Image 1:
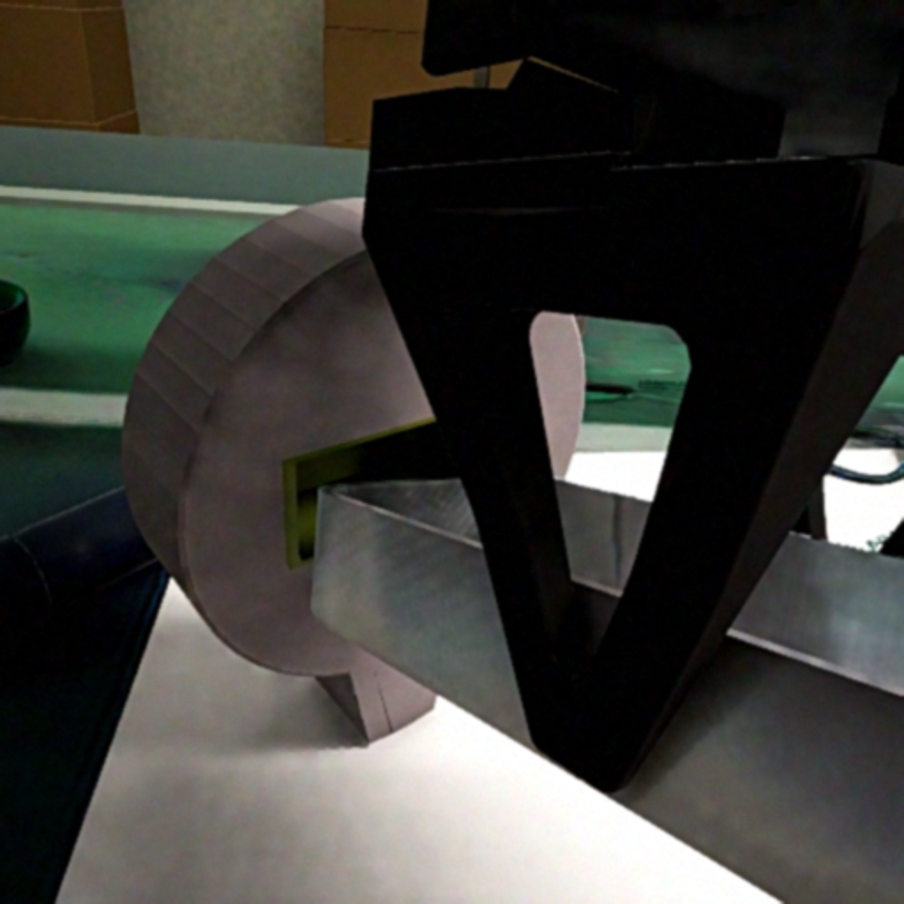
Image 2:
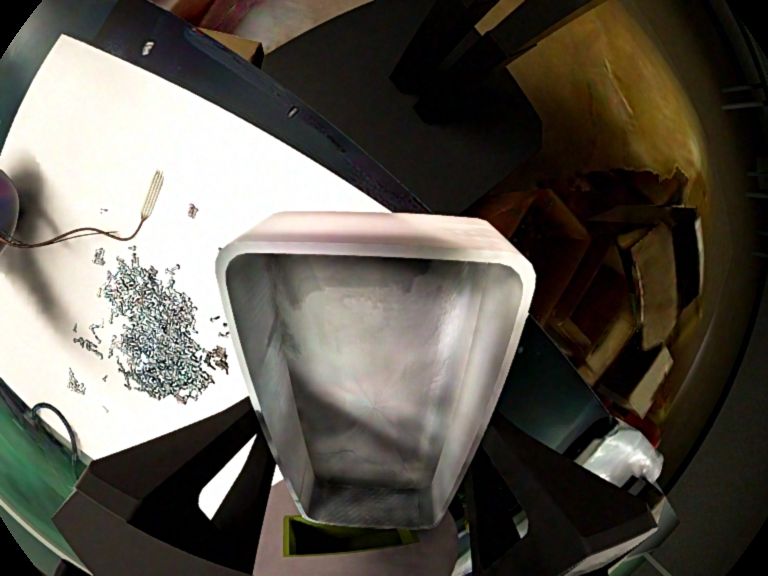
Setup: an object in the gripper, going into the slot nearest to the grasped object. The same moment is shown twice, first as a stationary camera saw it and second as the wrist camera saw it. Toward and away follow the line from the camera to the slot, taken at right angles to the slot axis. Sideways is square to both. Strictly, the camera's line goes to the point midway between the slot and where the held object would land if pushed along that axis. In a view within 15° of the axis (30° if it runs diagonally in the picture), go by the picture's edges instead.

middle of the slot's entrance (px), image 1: [415, 474]
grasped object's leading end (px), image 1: [428, 534]
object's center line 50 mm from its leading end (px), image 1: [599, 599]
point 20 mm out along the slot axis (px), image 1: [463, 511]
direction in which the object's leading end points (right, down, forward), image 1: [-0.65, -0.16, 0.75]
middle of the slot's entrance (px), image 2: [348, 531]
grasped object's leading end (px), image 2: [371, 506]
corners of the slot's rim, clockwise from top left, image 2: [288, 517], [400, 506], [413, 541], [289, 554]
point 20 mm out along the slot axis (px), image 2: [346, 512]
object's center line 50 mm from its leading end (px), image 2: [371, 460]
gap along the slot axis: 23.2 mm
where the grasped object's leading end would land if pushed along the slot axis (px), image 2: [371, 529]
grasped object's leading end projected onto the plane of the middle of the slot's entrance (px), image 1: [372, 489]
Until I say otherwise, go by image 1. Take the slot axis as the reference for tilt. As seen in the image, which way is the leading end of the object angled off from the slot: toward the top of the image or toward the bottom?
bottom
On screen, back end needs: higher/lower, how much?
Lower, 13°
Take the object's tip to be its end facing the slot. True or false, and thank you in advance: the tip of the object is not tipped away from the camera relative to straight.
False
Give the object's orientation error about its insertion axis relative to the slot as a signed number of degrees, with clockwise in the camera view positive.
14°
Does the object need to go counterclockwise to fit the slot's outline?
Yes
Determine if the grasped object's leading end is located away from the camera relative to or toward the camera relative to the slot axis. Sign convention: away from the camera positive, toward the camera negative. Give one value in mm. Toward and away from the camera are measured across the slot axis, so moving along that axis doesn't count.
-8.9
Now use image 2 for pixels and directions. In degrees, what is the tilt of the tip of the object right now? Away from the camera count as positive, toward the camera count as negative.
+15°
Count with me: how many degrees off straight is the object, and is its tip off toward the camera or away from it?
15 degrees, away from the camera.
